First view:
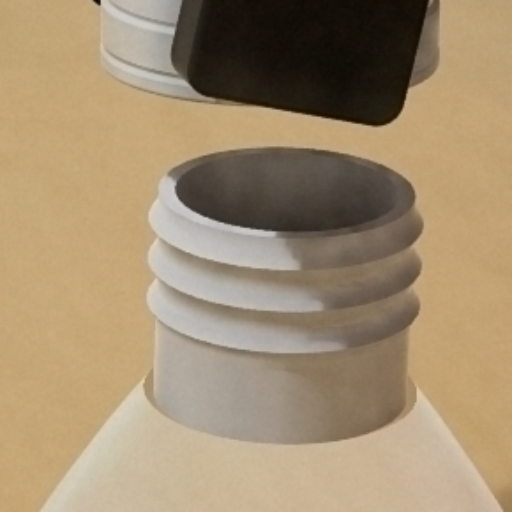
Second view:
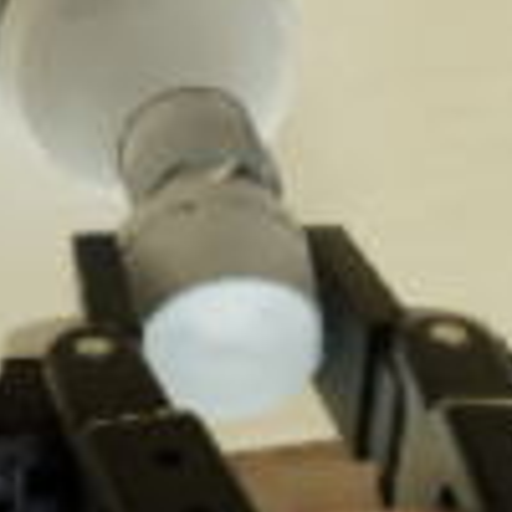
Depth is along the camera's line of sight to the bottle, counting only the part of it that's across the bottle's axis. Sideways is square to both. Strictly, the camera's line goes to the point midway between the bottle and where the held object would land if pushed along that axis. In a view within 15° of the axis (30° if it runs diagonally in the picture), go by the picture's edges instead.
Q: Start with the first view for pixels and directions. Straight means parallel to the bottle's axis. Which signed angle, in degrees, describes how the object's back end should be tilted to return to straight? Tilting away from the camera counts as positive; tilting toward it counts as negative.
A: -4°
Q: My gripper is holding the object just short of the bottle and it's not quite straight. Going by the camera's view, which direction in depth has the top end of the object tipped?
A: Away from the camera
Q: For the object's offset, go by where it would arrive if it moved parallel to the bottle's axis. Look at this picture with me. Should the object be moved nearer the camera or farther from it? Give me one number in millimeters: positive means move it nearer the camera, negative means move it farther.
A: +3.6 mm
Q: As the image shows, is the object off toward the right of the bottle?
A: No
